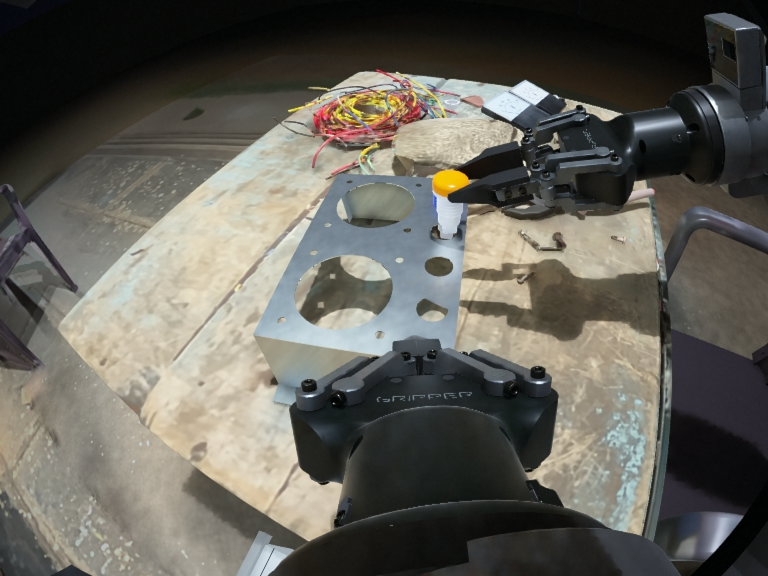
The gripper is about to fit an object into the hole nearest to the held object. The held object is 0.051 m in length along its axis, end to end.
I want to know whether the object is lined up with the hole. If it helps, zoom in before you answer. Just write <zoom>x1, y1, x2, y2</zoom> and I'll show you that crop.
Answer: <zoom>400, 170, 500, 270</zoom>
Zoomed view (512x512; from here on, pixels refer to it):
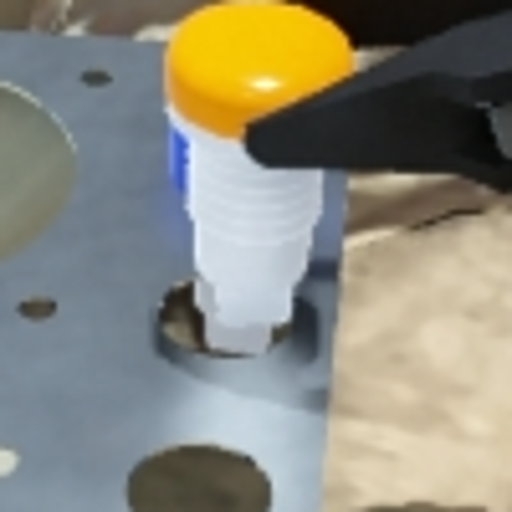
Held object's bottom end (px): (249, 302)
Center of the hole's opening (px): (226, 314)
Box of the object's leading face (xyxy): [208, 273, 290, 332]
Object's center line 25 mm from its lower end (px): (255, 175)
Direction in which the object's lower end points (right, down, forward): [0.08, 0.65, 0.75]
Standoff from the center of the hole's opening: 2.9 mm
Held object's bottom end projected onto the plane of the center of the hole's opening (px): (248, 316)

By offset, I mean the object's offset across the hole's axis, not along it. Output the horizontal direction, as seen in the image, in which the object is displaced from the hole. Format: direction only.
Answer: right

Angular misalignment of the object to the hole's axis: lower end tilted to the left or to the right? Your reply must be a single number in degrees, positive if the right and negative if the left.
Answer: 0

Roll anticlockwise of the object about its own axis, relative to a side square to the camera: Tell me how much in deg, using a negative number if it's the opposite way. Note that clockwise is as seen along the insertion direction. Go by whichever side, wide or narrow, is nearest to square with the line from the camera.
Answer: 9
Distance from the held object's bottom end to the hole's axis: 3.6 mm
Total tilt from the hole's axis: 1°
